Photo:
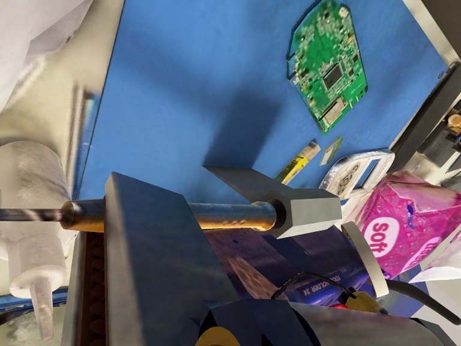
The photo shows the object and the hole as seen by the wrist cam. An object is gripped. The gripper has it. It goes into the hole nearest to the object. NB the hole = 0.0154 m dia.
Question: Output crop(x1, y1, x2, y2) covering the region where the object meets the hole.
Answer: crop(160, 120, 310, 270)
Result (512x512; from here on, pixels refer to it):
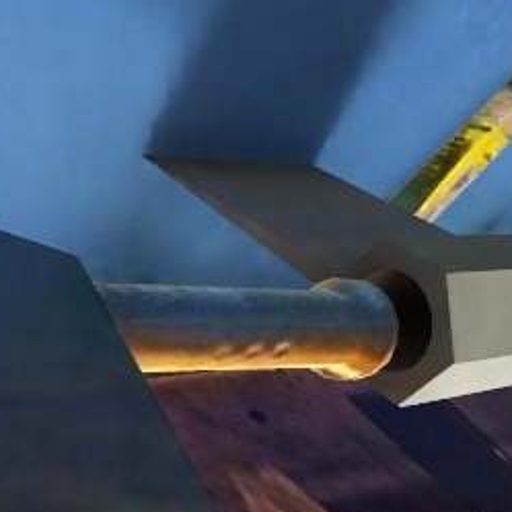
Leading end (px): x=357, y=328
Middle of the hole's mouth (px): x=390, y=320
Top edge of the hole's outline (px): x=383, y=268
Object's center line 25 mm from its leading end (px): x=269, y=328
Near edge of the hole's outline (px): x=432, y=316
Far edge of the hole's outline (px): x=351, y=324
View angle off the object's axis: 28°
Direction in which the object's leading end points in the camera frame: [0.57, 0.13, 0.81]
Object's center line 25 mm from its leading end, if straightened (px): x=236, y=341
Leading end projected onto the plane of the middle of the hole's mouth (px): x=367, y=327
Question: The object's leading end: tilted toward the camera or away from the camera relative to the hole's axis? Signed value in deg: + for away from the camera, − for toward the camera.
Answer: 14
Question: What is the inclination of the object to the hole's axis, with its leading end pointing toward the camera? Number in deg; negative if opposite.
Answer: -14
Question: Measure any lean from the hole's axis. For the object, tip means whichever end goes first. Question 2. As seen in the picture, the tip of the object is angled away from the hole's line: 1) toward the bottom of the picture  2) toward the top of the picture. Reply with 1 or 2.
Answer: 1
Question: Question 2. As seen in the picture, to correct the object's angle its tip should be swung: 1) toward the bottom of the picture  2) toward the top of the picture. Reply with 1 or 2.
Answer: 2
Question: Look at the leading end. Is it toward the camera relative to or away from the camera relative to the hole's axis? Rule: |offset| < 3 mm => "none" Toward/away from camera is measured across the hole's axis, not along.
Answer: Away
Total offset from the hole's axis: 5 mm
